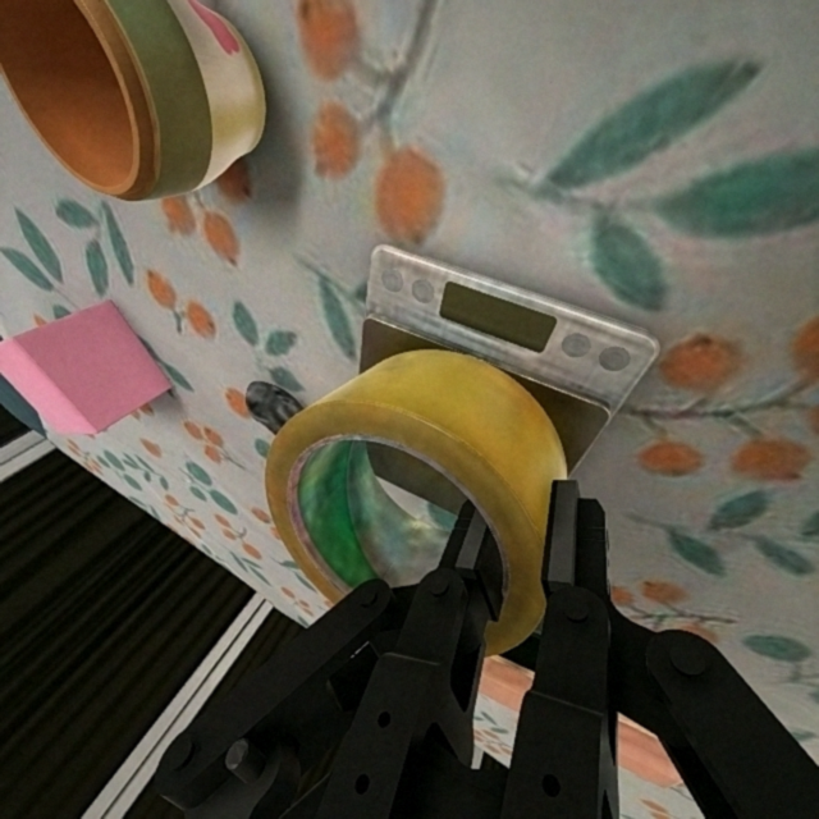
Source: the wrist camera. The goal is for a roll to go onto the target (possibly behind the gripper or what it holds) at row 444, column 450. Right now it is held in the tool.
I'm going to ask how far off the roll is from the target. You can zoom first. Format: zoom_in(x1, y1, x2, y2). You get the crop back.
zoom_in(340, 140, 790, 590)
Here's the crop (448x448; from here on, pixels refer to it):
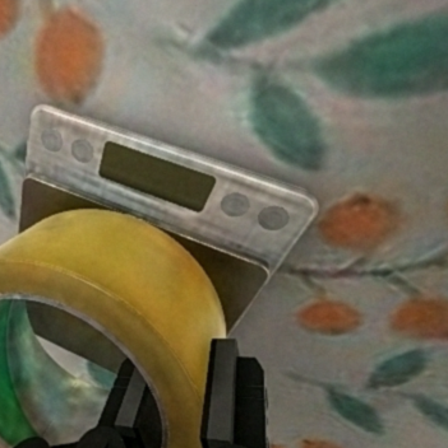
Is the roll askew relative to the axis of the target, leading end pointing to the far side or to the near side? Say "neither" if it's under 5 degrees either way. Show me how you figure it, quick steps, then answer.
Leading end at (101, 320)
50 mm back along its center line: (47, 398)
If it were straight, that would be at (49, 417)
The difference has a component of 13.2 px to the near side
At about 1.35 px/mm, that's 13.2 / 1.35 = 9.8 mm
Its rear end leans asin(9.8 / 50) = 11° that way, so its leading end points to the far side
Final answer: far side
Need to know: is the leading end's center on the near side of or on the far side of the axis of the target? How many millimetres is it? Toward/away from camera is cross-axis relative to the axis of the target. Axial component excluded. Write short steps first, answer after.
Leading end at (101, 320), target at (110, 303)
Gap along the axis ≈ 11.3 mm
Pushed straight on, it lands at (110, 304)
Its miss has a component of 0.8 px to the far side
Scale that way ≈ 1.48 px/mm
Offset = 0.8 / 1.48 = 0.5 mm
Final answer: 0.5 mm to the far side
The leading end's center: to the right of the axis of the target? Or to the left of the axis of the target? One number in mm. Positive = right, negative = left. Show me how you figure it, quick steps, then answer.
Leading end at (101, 320), target at (110, 303)
Gap along the axis ≈ 11.3 mm
Pushed straight on, it lands at (110, 304)
Its miss has a component of 0.5 px right
Scale that way ≈ 2.19 px/mm
Offset = 0.5 / 2.19 = 0.2 mm
Final answer: 0.2
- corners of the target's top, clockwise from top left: (21, 171), (277, 270), (178, 405), (10, 323)
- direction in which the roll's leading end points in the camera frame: [0.42, -0.40, 0.81]
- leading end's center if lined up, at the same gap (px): (101, 320)
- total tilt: 12 degrees
